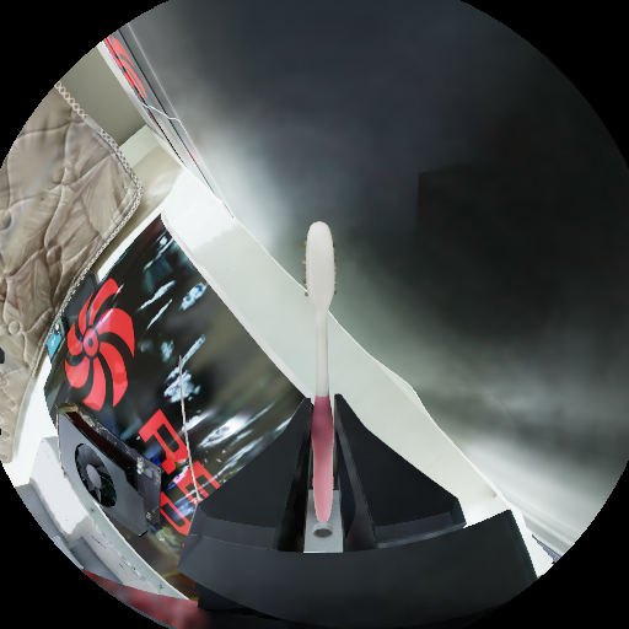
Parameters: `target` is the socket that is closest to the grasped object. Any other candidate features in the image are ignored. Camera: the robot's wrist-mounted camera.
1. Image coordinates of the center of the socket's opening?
(322, 530)

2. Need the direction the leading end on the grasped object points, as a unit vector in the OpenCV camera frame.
[0.02, 0.98, 0.18]

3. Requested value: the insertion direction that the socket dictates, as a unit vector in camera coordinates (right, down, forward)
[0.03, 0.97, 0.23]

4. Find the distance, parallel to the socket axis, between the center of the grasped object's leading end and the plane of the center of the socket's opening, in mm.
1.4 mm

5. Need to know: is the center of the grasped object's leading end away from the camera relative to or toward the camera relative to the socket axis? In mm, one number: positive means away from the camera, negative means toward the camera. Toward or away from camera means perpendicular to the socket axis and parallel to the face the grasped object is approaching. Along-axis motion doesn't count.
7.0

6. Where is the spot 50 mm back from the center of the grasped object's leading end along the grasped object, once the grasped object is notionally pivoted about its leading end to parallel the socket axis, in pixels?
(322, 484)

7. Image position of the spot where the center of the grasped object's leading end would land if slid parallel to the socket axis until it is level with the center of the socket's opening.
(323, 522)

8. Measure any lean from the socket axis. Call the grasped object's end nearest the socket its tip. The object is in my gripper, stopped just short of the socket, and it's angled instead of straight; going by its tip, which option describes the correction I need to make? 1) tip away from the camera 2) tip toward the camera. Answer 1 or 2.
1

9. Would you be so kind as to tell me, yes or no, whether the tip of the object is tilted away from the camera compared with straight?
No

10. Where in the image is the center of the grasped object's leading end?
(323, 521)

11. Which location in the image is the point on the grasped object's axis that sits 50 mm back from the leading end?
(322, 480)
